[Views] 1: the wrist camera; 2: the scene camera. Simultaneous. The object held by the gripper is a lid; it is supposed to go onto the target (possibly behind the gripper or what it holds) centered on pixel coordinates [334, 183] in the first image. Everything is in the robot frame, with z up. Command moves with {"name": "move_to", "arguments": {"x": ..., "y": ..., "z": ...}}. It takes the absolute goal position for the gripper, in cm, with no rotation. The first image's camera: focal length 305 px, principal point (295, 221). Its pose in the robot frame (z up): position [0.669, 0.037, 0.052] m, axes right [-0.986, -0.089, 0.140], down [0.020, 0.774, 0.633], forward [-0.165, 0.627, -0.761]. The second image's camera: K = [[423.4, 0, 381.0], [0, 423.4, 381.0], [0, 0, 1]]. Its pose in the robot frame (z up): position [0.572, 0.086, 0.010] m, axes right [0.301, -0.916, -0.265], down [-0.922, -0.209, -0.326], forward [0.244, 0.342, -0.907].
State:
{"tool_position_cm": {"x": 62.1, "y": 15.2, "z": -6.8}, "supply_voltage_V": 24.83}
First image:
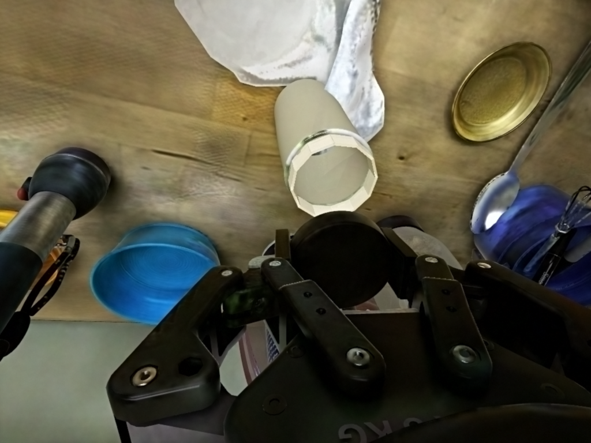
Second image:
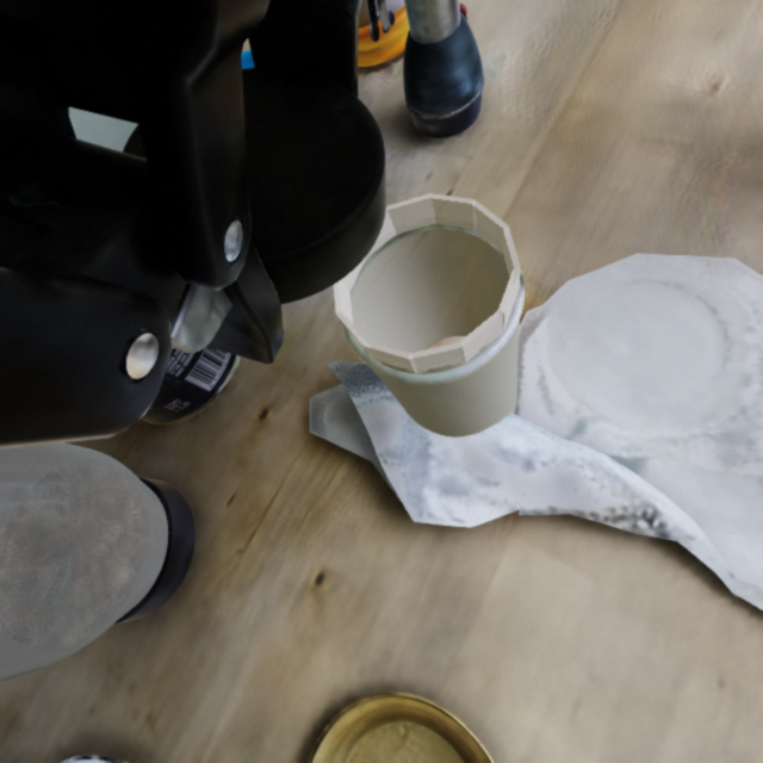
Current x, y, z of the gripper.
{"x": 62.1, "y": 15.2, "z": -6.8}
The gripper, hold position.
{"name": "move_to", "arguments": {"x": 62.1, "y": 15.2, "z": -6.8}}
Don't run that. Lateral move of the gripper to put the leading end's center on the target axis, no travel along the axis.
{"name": "move_to", "arguments": {"x": 62.2, "y": 12.2, "z": -6.8}}
